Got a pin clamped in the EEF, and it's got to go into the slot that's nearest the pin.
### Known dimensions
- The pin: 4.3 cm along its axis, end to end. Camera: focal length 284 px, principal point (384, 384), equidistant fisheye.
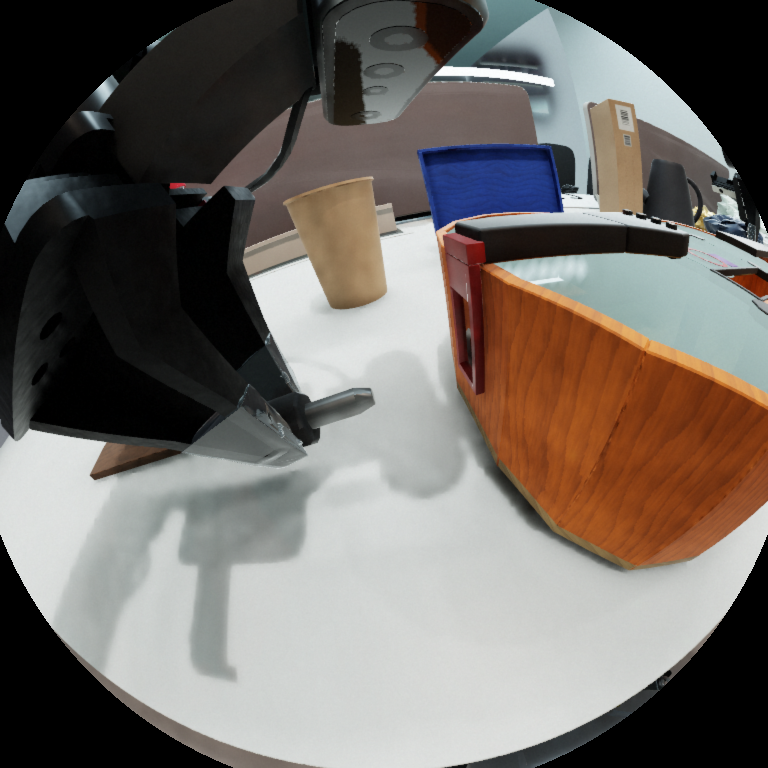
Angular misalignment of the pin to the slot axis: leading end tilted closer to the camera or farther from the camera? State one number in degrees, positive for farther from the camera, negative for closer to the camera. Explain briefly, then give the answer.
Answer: Leading end at (373, 395)
20 mm back along its center line: (313, 415)
If it were straight, that would be at (311, 412)
The difference has a component of 0.7 px farther from the camera
At about 0.94 px/mm, that's 0.7 / 0.94 = 0.7 mm
Its rear end leans asin(0.7 / 20) = 2° that way, so its leading end points closer to the camera
Answer: -2
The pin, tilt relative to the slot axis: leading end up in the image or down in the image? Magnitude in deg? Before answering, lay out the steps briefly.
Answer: Leading end at (373, 395)
20 mm back along its center line: (313, 415)
If it were straight, that would be at (311, 412)
The difference has a component of 3.7 px down in the image
At about 3.21 px/mm, that's 3.7 / 3.21 = 1.2 mm
Its rear end leans asin(1.2 / 20) = 3° that way, so its leading end points up in the image
Answer: Up, 3°
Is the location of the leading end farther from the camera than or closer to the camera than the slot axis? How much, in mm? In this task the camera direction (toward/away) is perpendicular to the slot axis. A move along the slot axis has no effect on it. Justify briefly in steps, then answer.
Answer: Leading end at (373, 395), slot at (463, 336)
Gap along the axis ≈ 29.2 mm
Pushed straight in, it lands at (465, 370)
Its miss has a component of 6.9 px farther from the camera
Scale that way ≈ 0.93 px/mm
Offset = 6.9 / 0.93 = 7.4 mm
Answer: Farther, 7.4 mm
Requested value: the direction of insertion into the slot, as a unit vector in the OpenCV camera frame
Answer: [0.96, -0.26, -0.02]
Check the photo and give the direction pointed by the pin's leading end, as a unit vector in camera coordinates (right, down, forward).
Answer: [0.95, -0.32, -0.06]
